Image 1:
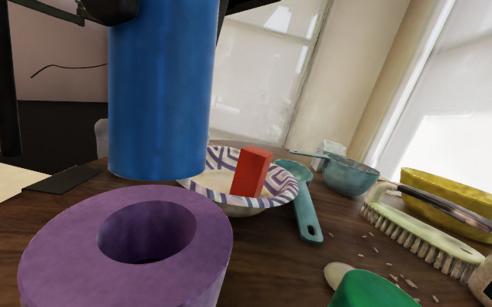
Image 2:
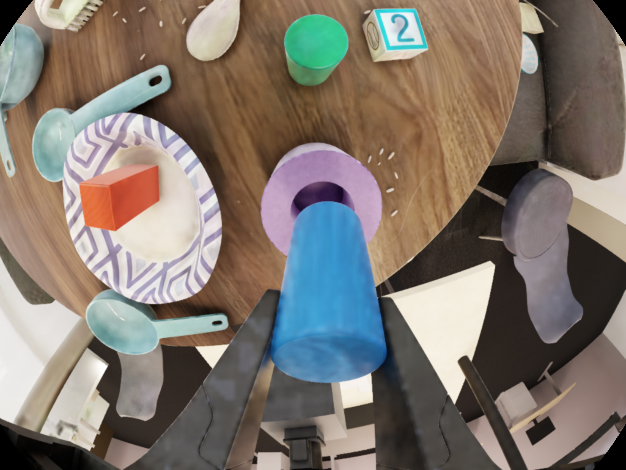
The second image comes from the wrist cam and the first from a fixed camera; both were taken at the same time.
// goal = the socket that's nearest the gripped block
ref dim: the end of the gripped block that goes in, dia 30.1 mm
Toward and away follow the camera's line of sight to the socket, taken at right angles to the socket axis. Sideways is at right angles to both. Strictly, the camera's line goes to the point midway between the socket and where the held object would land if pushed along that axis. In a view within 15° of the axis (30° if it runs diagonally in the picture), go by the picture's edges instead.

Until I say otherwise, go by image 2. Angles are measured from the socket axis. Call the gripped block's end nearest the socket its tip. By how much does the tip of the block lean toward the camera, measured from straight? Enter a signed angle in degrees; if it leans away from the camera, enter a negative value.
8°
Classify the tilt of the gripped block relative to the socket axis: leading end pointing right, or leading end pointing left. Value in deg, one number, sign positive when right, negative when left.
7
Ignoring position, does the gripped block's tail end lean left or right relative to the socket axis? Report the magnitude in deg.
Left, 7 degrees
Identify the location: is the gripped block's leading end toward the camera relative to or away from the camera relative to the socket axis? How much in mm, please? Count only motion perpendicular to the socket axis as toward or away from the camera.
Toward, 0.5 mm
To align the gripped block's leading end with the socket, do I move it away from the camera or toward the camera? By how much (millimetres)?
Away, 0.5 mm
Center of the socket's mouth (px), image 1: (153, 225)
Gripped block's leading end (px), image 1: (162, 168)
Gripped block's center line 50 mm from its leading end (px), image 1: (168, 12)
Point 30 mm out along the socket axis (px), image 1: (162, 154)
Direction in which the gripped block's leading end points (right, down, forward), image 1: [-0.11, 0.98, 0.15]
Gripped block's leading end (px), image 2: (327, 231)
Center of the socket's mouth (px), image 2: (322, 212)
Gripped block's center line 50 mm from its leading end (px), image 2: (329, 331)
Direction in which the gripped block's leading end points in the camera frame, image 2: [0.03, -0.57, 0.82]
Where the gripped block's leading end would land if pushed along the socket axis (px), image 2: (322, 211)
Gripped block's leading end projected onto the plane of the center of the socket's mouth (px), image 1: (154, 225)
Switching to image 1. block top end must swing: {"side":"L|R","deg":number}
{"side":"R","deg":5}
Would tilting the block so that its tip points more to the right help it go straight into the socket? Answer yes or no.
no
